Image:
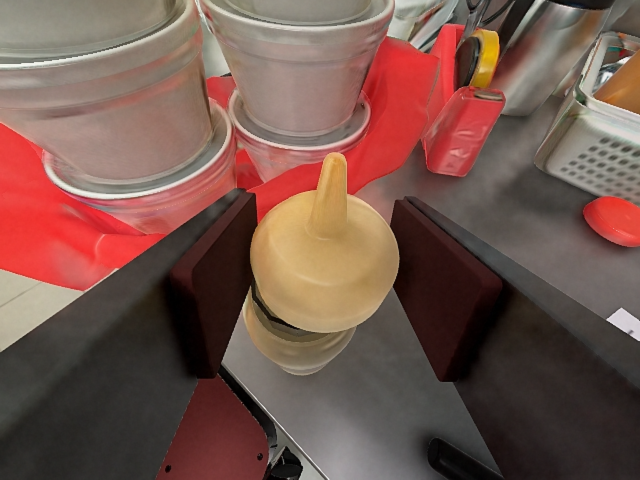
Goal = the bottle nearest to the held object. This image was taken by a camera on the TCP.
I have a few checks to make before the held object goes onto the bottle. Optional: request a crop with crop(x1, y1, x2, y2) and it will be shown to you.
crop(160, 90, 460, 390)
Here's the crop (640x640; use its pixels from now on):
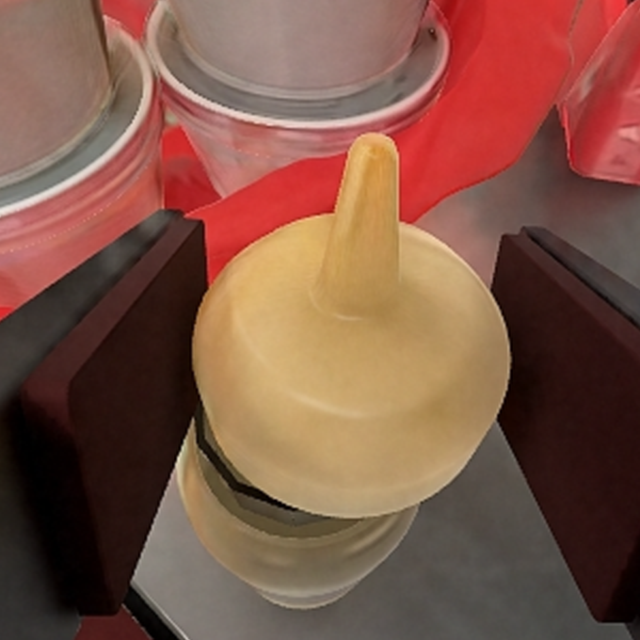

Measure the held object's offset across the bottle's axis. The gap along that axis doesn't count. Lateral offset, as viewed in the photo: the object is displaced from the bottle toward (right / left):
Right

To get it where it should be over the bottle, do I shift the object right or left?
left

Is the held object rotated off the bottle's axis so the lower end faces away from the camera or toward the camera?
Toward
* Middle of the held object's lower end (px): (347, 378)
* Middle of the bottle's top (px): (303, 394)
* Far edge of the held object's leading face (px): (350, 275)
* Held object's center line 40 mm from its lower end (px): (374, 151)
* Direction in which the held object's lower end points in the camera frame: [-0.05, 0.60, 0.80]
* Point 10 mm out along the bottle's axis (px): (303, 368)
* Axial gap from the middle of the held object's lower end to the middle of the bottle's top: 7.5 mm
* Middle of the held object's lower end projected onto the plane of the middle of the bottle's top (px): (344, 397)
